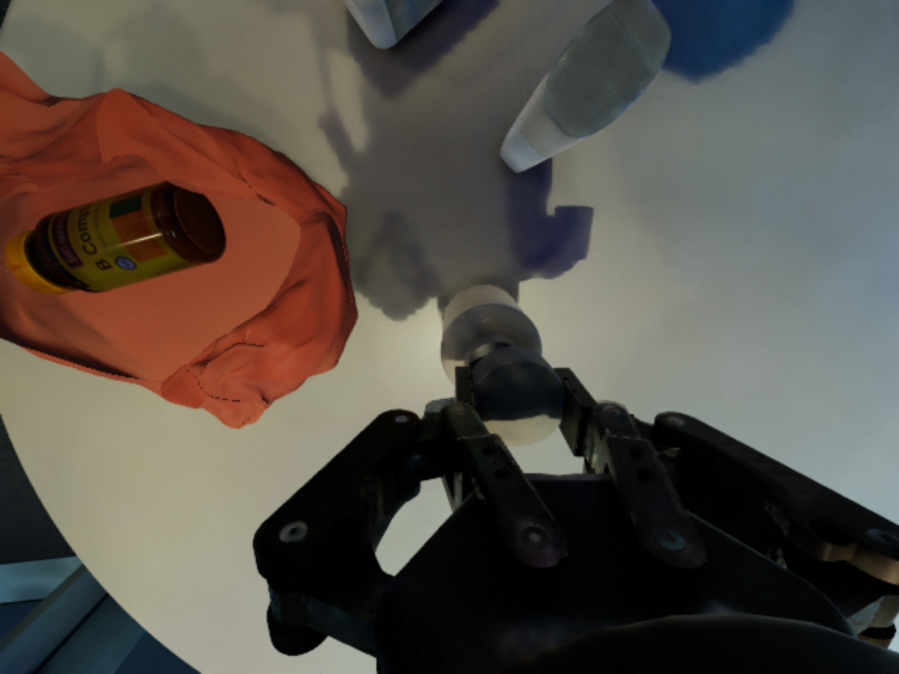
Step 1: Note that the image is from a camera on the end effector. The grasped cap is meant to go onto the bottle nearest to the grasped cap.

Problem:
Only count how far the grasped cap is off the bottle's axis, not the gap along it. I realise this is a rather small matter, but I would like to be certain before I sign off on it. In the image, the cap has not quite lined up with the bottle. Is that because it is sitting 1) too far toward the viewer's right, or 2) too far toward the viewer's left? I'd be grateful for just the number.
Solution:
1
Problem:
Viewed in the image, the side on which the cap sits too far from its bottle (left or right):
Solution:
Right
